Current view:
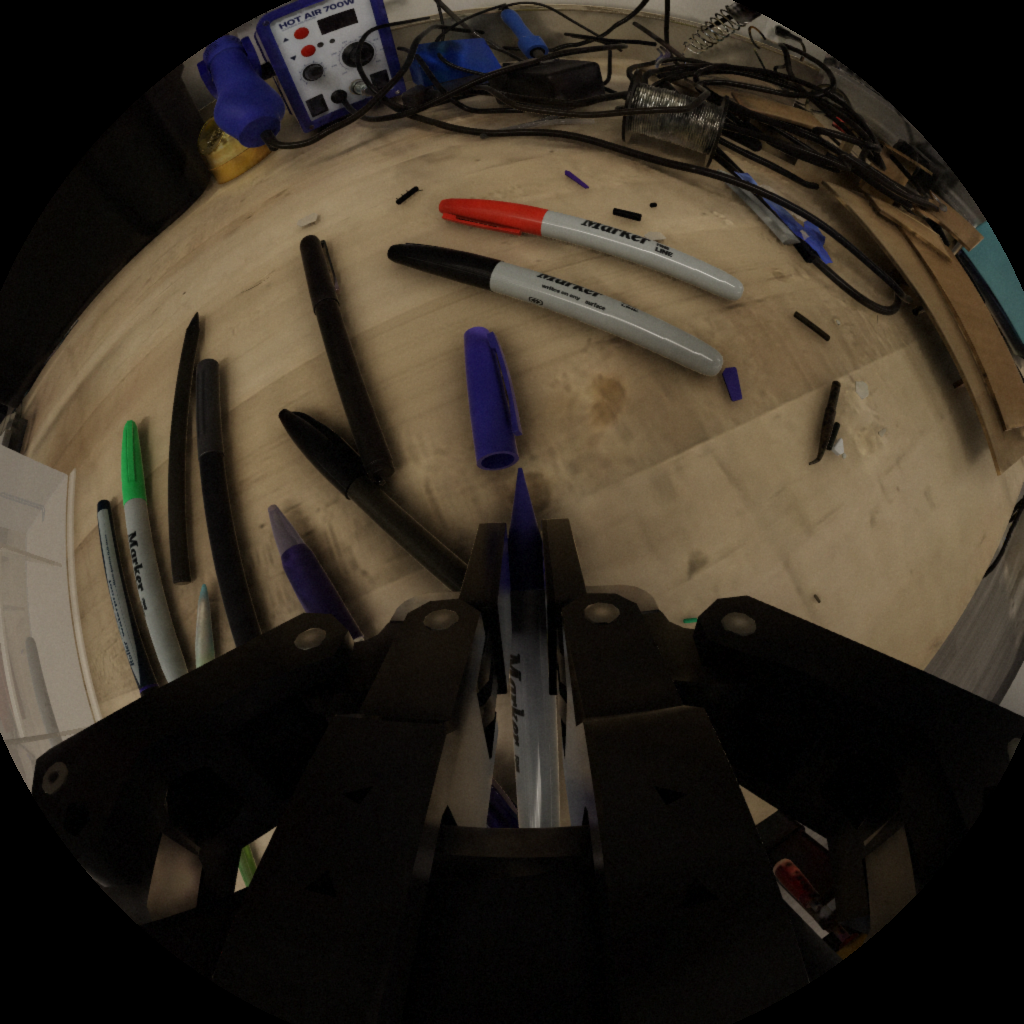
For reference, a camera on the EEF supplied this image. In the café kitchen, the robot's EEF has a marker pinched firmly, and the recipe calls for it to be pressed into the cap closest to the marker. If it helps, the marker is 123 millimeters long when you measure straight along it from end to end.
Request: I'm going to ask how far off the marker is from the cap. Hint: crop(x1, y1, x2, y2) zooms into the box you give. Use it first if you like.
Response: crop(410, 410, 590, 590)
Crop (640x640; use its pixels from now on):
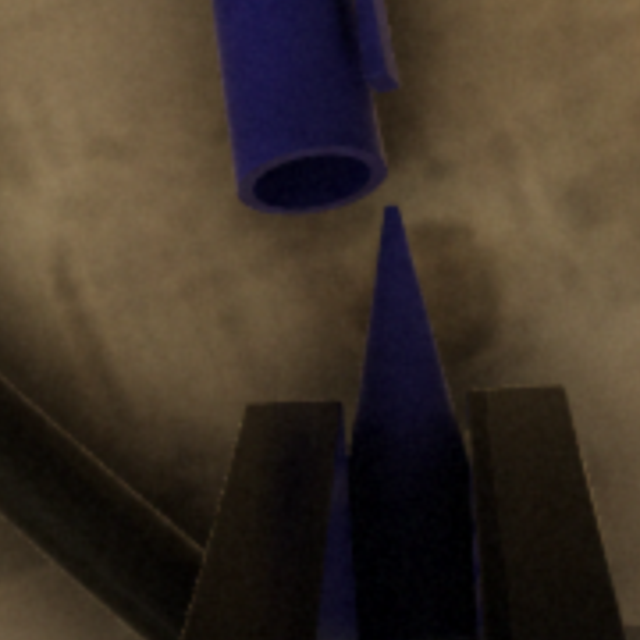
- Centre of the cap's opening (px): (312, 182)
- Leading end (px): (391, 206)
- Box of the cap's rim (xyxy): [252, 154, 371, 208]
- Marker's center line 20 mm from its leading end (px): (407, 472)
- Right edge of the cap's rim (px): (372, 171)
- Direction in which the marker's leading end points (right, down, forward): [-0.05, -0.97, 0.26]
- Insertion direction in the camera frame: [-0.16, -0.94, 0.30]
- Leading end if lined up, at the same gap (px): (321, 235)
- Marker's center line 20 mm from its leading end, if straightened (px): (440, 466)
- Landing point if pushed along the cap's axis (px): (381, 152)
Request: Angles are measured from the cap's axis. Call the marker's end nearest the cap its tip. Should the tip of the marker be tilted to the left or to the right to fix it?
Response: The tip should be tilted to the left.
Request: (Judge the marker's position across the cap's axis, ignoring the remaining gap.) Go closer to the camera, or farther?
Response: Farther.
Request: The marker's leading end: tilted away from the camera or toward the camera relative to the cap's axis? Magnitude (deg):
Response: 2° toward
